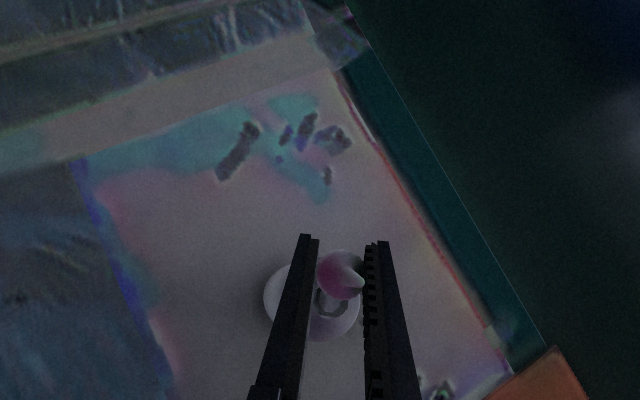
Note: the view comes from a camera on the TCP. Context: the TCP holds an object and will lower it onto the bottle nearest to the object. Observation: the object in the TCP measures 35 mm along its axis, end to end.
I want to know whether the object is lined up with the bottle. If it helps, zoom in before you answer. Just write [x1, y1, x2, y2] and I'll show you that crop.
[260, 200, 410, 350]
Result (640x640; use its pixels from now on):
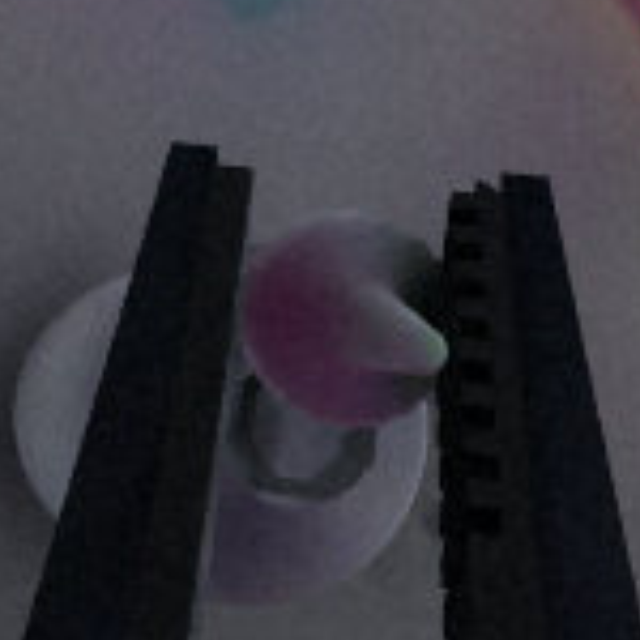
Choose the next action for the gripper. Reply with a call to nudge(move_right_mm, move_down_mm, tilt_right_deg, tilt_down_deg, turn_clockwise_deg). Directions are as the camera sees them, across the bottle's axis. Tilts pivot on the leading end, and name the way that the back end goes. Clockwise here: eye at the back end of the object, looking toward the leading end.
nudge(-1.5, 8.9, 5, -8, 0)
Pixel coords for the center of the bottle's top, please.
(307, 422)
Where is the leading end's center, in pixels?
(333, 311)
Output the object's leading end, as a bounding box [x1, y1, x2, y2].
[235, 210, 431, 414]
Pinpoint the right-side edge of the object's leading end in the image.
(432, 313)
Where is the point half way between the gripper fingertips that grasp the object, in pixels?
(351, 232)
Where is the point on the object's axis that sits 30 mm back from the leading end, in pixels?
(402, 342)
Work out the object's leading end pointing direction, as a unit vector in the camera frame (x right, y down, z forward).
[-0.10, 0.14, 0.99]
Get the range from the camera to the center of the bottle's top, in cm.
13.1 cm
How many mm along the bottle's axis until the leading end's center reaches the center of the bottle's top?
Can't tell exactly when looking along the axis: roughly 0 to 8 mm. A side view would settle it.
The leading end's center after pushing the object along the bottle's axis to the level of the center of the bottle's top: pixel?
(324, 313)
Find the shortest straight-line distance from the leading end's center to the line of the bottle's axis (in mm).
9.0 mm
